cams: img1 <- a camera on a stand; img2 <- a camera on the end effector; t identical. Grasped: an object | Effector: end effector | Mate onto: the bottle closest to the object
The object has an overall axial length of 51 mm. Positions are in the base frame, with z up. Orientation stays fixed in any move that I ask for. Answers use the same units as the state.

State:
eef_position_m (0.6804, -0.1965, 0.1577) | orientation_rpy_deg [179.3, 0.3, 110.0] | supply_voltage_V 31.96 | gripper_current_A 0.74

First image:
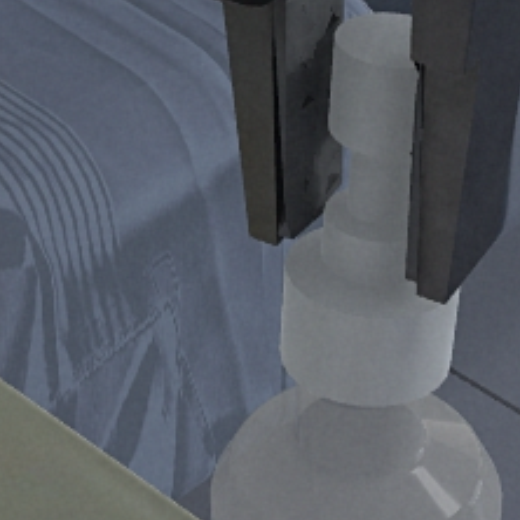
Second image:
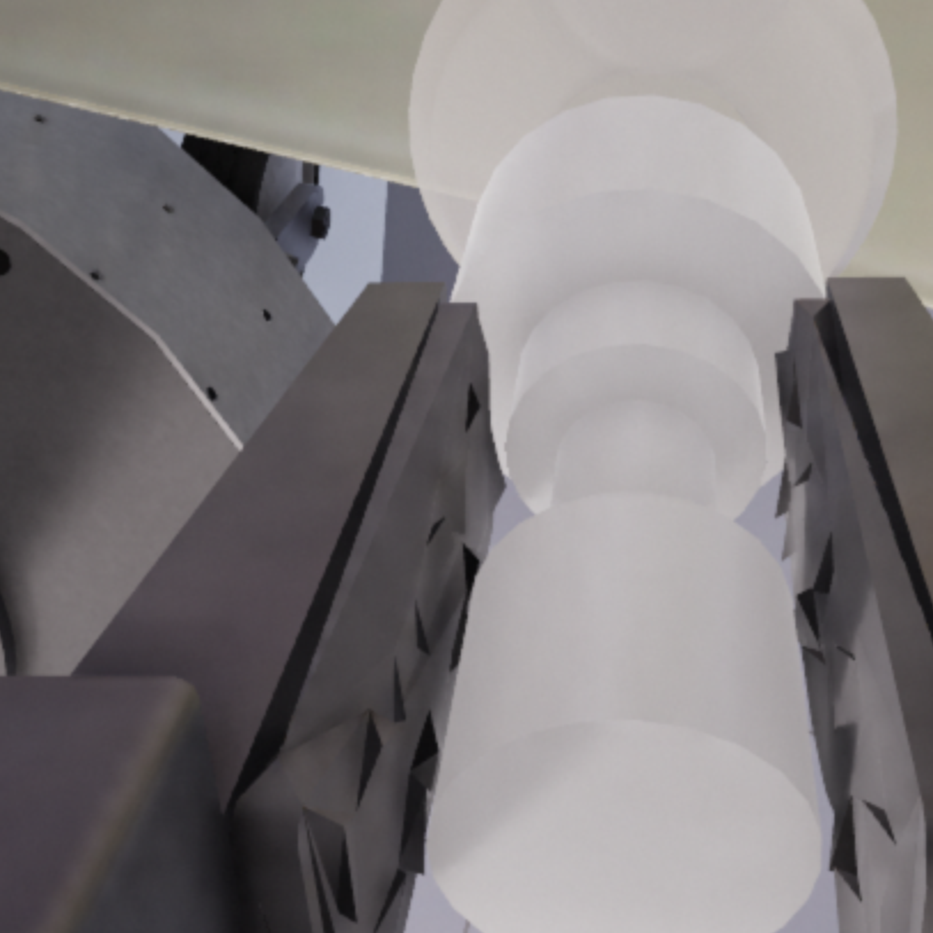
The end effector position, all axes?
(0.6804, -0.1965, 0.1577)
